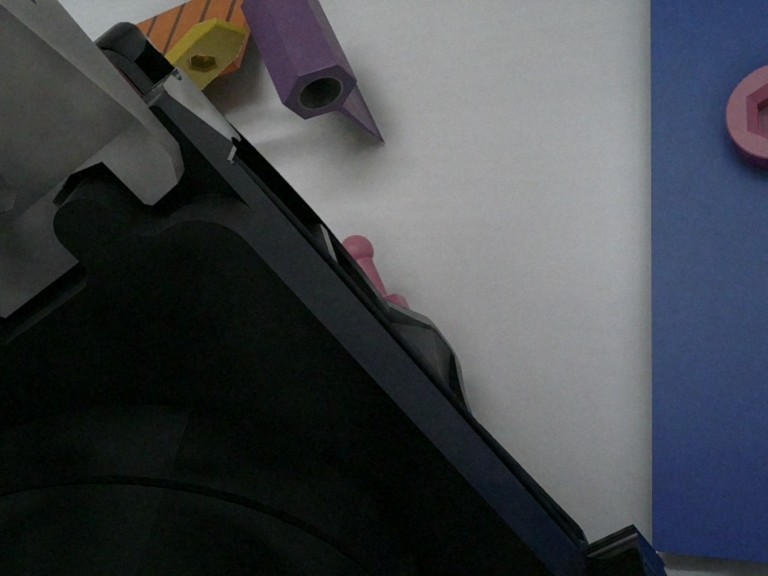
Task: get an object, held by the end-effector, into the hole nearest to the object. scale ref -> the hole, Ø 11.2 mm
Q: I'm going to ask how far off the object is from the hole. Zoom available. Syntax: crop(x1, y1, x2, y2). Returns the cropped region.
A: crop(200, 30, 460, 290)
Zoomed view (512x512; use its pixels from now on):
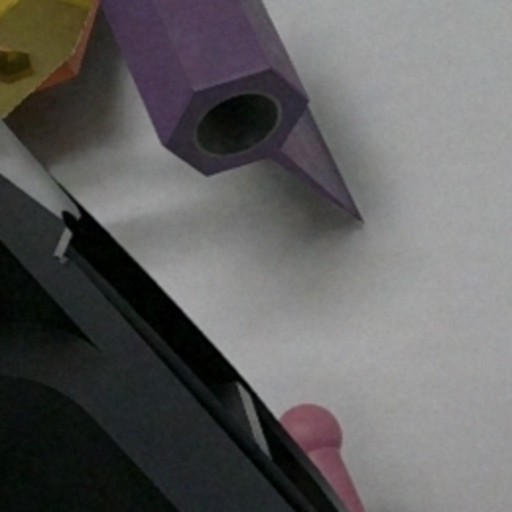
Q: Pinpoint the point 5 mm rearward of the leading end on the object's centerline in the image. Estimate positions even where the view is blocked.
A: (309, 441)
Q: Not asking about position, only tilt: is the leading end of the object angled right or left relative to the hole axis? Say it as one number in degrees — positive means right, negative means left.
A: 0
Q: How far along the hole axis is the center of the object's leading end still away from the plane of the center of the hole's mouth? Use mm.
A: 33.3 mm
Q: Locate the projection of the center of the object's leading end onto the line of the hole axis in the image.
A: (330, 329)
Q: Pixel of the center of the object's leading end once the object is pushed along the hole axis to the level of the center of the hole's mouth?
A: (209, 213)
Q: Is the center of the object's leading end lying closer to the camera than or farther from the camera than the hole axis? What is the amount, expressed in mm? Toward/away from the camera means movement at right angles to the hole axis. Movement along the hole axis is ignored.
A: Farther, 15.3 mm
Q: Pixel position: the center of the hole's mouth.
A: (237, 124)
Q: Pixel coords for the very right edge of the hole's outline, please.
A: (277, 107)
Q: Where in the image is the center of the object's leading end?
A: (295, 409)
